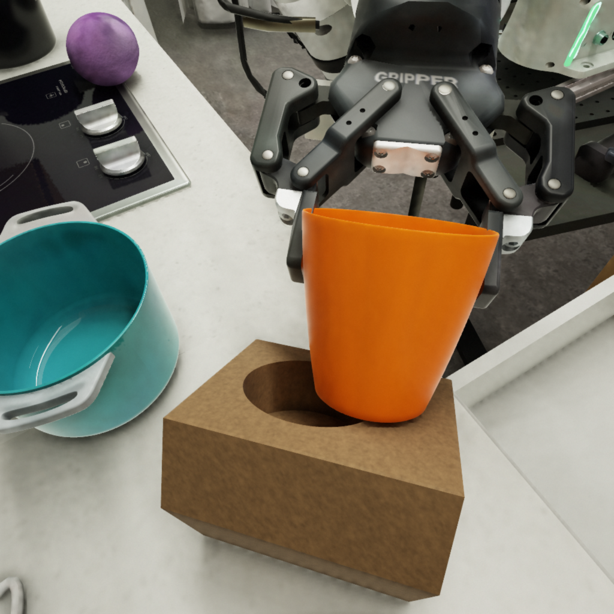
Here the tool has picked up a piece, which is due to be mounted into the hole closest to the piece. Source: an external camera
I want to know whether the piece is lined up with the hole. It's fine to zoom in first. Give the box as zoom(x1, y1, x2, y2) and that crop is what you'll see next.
zoom(220, 110, 600, 490)
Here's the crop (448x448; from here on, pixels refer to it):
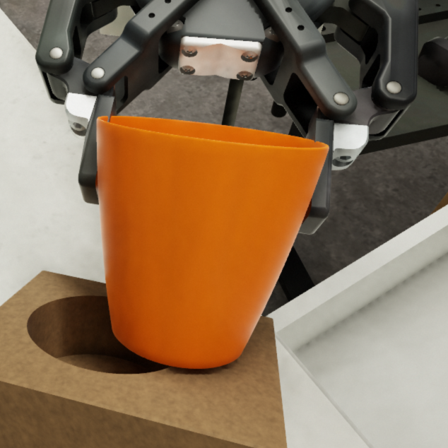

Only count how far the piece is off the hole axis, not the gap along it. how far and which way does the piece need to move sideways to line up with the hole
26.2 mm left

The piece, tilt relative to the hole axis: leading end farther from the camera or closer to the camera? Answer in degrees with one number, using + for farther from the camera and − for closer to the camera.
-0.2

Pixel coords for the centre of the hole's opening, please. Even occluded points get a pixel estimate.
(109, 329)

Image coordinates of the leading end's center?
(176, 335)

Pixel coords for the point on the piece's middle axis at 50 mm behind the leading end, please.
(196, 210)

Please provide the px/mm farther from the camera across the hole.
1.2

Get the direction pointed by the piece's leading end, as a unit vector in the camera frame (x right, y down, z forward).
[-0.10, 0.96, 0.28]

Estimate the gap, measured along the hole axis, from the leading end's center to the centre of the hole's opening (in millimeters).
2.0 mm

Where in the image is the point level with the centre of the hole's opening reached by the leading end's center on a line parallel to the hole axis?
(175, 339)
